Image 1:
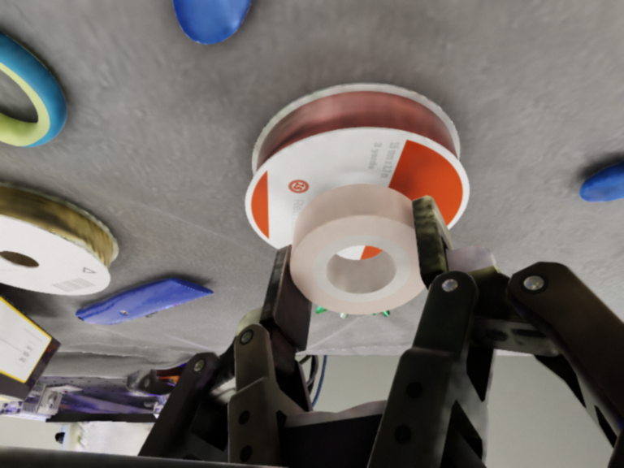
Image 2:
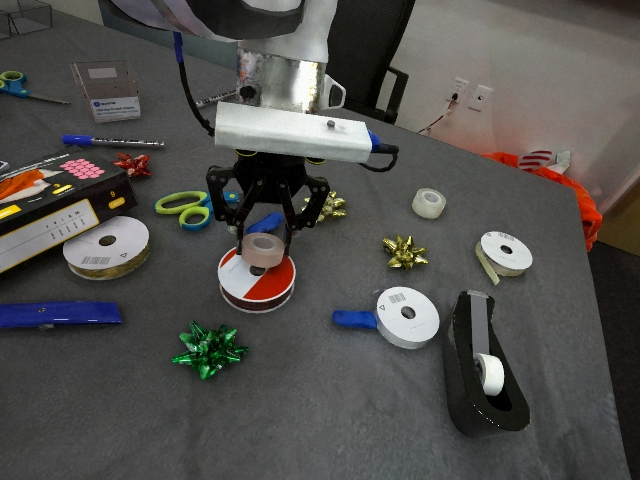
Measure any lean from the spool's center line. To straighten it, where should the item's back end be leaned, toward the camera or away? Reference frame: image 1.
It should be leaned away from the camera.

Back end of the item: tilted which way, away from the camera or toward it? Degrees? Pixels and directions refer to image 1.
Toward the camera, 17°

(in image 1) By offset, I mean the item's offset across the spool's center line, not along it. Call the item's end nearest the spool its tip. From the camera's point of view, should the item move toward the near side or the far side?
Toward the far side.

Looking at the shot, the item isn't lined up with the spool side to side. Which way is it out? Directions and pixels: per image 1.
Right

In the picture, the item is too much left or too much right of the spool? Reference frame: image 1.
Too much right
